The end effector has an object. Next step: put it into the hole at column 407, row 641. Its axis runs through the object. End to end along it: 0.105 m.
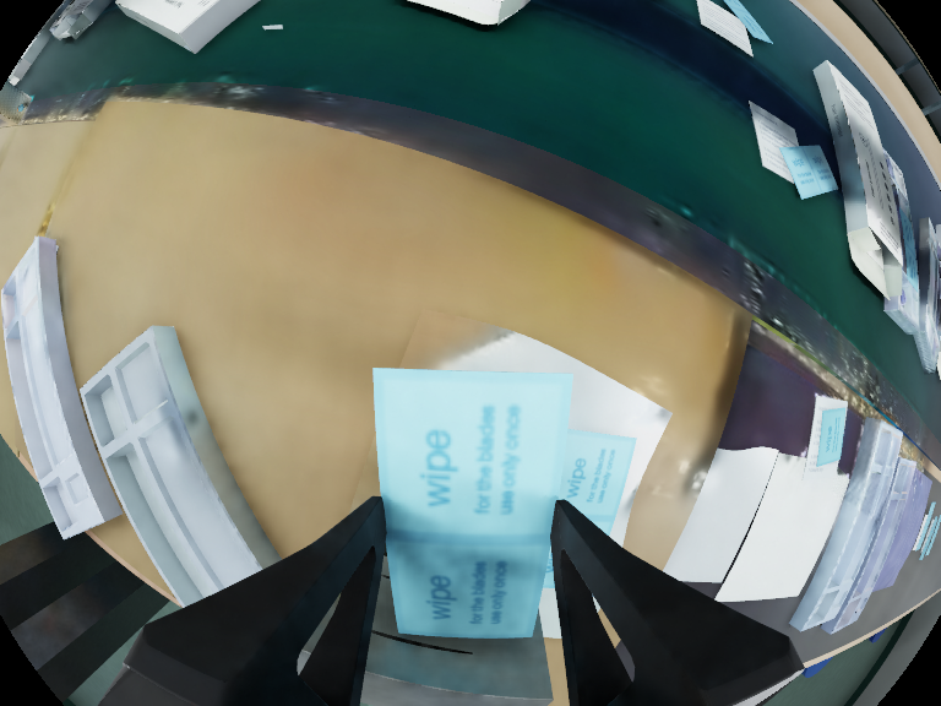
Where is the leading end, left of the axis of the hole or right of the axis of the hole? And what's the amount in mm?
right, 19.0 mm
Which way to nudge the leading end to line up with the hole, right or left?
left
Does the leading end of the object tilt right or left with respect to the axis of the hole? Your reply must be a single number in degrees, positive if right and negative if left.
+15
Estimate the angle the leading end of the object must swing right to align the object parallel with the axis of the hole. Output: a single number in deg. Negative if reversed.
-15
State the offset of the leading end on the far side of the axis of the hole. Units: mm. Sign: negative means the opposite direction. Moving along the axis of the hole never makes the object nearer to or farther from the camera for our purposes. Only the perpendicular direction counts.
+8.4
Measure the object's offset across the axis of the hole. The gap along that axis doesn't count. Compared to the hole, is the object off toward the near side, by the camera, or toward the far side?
Toward the far side, 8.4 mm.
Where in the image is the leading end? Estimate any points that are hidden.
[465, 637]
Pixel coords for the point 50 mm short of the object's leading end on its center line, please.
[468, 545]
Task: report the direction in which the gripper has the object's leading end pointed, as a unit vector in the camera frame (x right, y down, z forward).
[-0.03, 0.98, 0.19]
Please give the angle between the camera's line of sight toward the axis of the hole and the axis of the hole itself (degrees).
34°
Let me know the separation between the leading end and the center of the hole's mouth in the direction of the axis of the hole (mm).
7.5 mm
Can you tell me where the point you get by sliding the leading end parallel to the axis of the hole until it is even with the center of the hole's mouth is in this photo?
[459, 646]
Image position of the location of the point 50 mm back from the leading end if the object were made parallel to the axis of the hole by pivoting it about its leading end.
[512, 552]
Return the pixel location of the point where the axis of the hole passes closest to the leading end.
[411, 632]
